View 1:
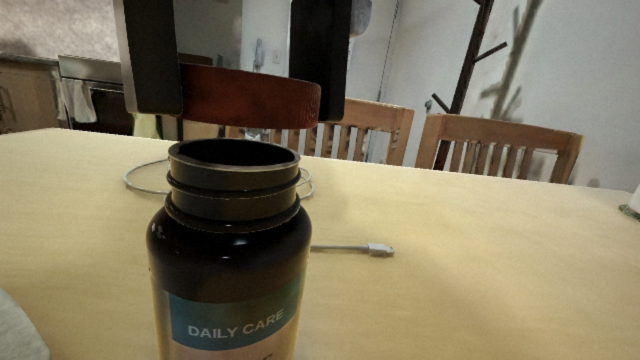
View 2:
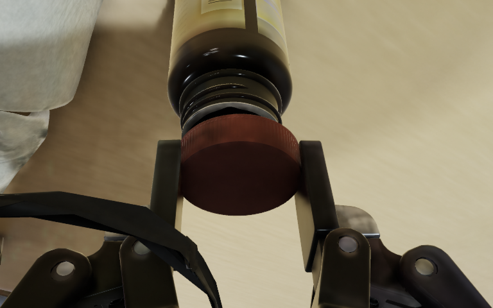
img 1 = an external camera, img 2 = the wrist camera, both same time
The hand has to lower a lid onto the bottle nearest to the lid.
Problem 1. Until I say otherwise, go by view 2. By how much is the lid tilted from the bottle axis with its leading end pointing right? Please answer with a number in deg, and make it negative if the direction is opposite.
0
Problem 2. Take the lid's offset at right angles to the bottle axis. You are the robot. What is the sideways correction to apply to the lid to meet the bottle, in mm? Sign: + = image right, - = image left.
-2.2 mm
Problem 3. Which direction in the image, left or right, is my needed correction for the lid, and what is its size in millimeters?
Left, 2.2 mm
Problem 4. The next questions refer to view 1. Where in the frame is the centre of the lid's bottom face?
(245, 116)
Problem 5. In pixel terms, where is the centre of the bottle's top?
(239, 149)
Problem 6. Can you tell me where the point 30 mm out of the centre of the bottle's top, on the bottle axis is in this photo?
(243, 30)
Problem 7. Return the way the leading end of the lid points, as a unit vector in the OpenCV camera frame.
[-0.13, 0.94, 0.32]
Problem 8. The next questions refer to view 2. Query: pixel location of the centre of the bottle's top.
(231, 139)
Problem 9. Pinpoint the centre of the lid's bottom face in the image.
(238, 156)
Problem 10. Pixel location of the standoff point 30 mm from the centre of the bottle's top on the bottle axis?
(233, 211)
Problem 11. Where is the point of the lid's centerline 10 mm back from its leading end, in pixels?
(239, 180)
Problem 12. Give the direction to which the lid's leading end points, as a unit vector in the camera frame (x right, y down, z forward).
[-0.03, -0.77, 0.64]
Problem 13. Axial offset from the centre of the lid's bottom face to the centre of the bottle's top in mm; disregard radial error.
9.2 mm
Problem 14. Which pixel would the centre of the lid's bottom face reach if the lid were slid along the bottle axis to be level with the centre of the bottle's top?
(237, 136)
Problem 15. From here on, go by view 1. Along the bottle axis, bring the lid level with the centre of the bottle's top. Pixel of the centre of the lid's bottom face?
(244, 148)
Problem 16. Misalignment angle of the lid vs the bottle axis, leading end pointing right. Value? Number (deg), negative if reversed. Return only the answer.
0
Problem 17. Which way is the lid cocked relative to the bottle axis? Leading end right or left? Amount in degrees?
0°
